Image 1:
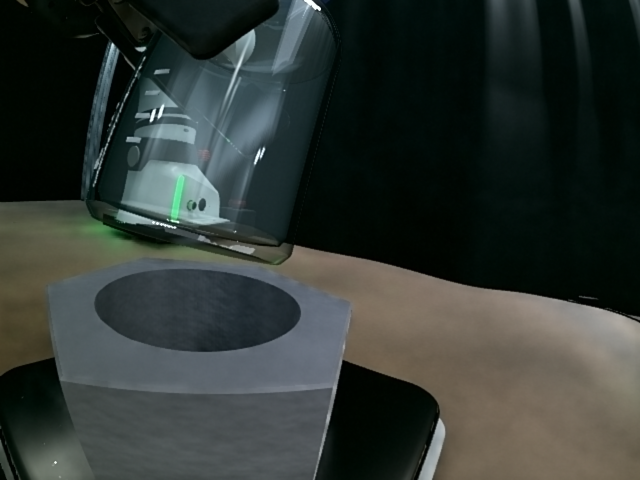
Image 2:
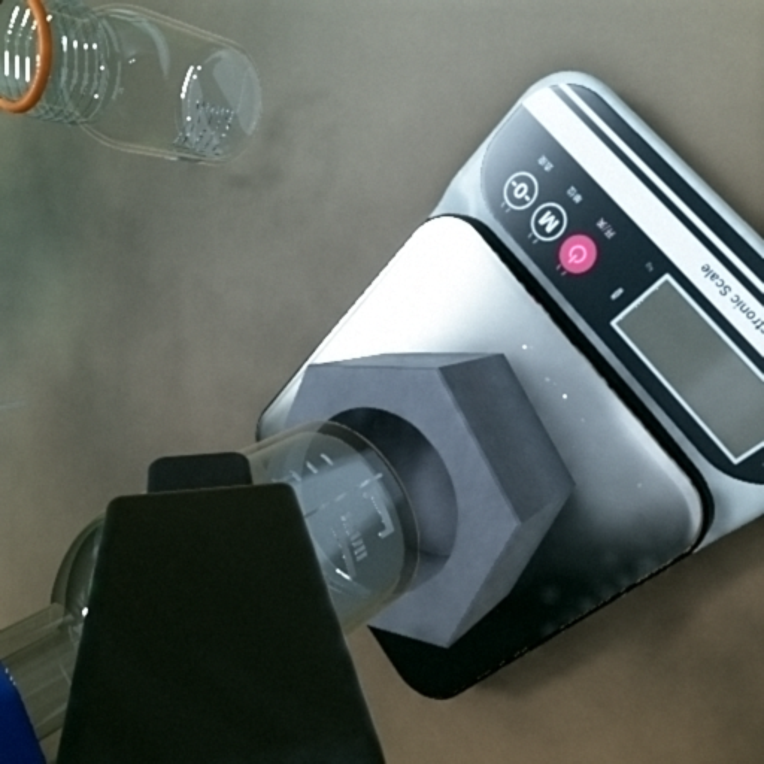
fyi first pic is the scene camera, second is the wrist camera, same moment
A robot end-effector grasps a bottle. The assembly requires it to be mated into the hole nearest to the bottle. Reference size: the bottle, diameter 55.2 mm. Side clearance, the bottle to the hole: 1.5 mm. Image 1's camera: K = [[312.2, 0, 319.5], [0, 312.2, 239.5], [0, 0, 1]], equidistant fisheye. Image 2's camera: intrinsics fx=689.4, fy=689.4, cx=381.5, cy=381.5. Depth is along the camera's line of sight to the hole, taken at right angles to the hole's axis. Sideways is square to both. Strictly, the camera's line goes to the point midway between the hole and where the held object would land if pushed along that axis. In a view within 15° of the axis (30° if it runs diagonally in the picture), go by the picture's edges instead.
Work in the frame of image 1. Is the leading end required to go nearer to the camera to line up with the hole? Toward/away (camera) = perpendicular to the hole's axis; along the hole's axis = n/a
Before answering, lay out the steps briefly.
Image 1: leading end at (185, 241), hole at (197, 298)
Image 2: leading end at (351, 508), hole at (373, 500)
Let g be the gap along the axis, d the offset away from image 1's camera, and s the offset to the right in image 1
s ≈ -4.1 mm
In image 1 it looks 14.2 mm out along the axis: 0.93 g + 0.36 d + 0.01 s = 14.2
In image 2 it looks -0.7 mm across the axis (down is positive): 0.91 d - 0.42 s = -0.7
Solving: g = 16.3 mm, d = -2.7 mm
Final answer: No
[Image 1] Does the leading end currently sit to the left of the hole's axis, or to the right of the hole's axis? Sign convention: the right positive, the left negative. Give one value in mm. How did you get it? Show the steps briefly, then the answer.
Leading end at (185, 241), hole at (197, 298)
Gap along the axis ≈ 16.3 mm
Pushed straight in, it lands at (183, 301)
Its miss has a component of 14.6 px to the left
Scale that way ≈ 3.57 px/mm
Offset = 14.6 / 3.57 = 4.1 mm
Final answer: -4.1
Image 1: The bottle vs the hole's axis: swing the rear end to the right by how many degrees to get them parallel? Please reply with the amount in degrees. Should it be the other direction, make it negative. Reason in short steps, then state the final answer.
Leading end at (185, 241)
50 mm back along its center line: (240, 71)
If it were straight, that would be at (213, 51)
The difference has a component of 31.3 px to the right
At about 3.59 px/mm, that's 31.3 / 3.59 = 8.7 mm
Its rear end leans asin(8.7 / 50) = 10° that way, so its leading end points to the left
Final answer: -10
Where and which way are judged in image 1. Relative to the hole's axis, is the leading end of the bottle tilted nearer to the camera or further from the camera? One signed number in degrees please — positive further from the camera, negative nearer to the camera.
-10
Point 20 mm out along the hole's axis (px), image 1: (201, 227)
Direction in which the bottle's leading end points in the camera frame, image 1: [-0.23, 0.97, -0.08]
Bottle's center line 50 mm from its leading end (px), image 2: (198, 596)
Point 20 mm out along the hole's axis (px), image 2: (332, 519)
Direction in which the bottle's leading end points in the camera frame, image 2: [0.68, -0.29, 0.67]
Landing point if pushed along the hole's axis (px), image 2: (384, 493)
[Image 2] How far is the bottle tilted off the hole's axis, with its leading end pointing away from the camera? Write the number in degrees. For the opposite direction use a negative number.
-13
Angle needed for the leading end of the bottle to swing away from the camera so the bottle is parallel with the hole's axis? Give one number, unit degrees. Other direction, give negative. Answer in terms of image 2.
13
